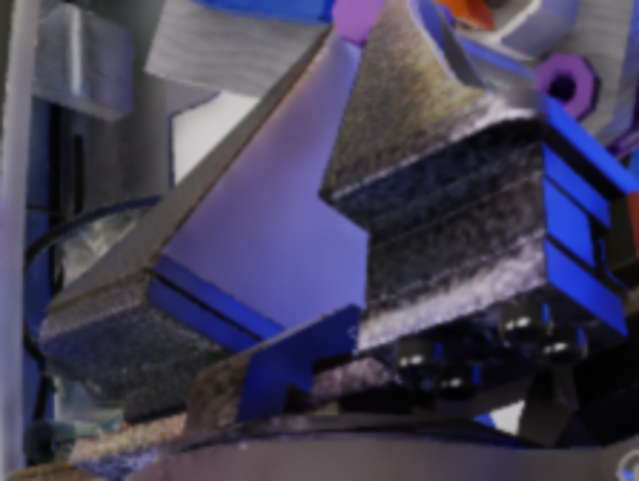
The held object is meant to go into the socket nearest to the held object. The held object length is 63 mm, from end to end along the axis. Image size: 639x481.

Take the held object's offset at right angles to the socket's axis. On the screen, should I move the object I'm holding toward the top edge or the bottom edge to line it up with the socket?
top
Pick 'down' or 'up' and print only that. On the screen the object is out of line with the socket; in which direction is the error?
down
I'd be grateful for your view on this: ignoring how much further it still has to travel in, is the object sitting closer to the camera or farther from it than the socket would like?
closer
